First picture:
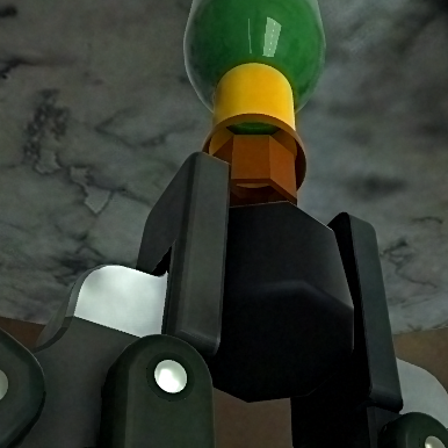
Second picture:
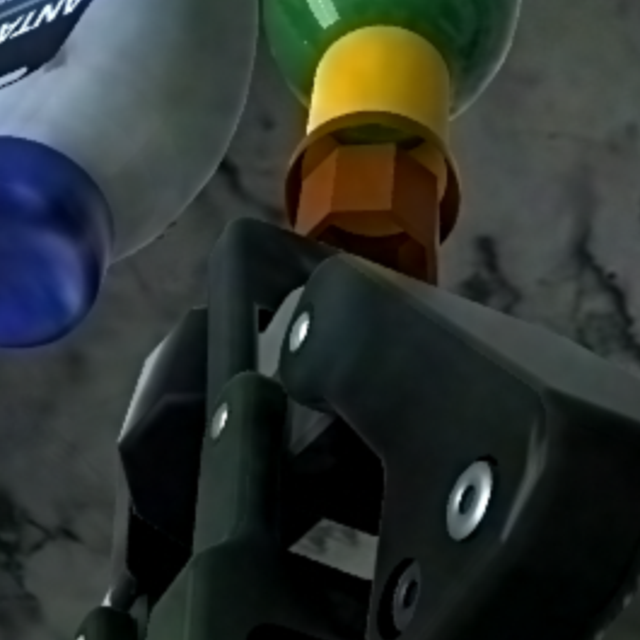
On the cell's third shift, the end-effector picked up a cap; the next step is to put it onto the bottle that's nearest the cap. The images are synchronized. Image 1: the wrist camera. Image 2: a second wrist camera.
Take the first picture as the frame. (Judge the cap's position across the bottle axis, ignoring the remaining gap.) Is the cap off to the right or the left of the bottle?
It's off to the right.

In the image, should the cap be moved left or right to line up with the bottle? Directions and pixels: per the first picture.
Left

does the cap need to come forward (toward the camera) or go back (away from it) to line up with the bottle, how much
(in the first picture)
back, 13.5 mm

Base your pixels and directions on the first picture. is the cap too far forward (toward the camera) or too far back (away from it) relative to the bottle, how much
too far forward, 13.5 mm

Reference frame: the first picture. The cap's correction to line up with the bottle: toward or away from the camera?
Away

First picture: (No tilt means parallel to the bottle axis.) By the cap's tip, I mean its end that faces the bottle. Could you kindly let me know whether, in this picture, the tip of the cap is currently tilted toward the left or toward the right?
The tip is tilted toward the left.

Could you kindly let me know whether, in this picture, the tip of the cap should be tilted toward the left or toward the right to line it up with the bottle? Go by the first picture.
The tip should be tilted toward the right.

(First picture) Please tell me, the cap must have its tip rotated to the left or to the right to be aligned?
To the right.
